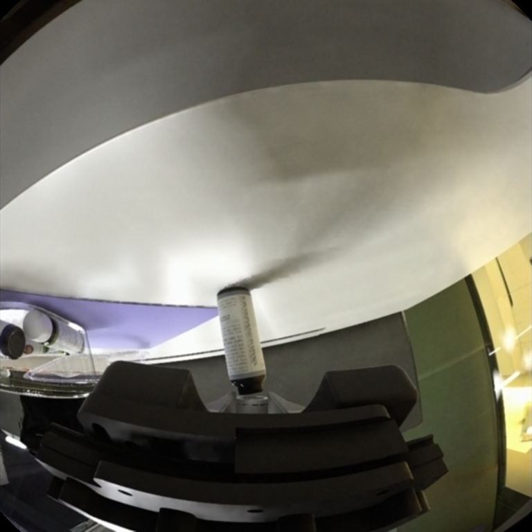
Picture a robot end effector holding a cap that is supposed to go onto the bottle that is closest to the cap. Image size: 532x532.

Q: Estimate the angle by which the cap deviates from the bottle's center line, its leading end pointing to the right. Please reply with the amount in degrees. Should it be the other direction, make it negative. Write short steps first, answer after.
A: Leading end at (252, 397)
10 mm back along its center line: (251, 412)
If it were straight, that would be at (255, 412)
The difference has a component of 3.1 px to the left
At about 1.56 px/mm, that's 3.1 / 1.56 = 2.0 mm
Its back end leans asin(2.0 / 10) = 12° that way, so its leading end points to the right
Final answer: 12
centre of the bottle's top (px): (251, 392)
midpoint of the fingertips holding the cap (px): (250, 396)
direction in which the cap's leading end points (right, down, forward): [0.01, -0.92, 0.39]
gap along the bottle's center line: 3.5 mm
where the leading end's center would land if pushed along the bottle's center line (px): (251, 392)
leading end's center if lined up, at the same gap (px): (252, 397)
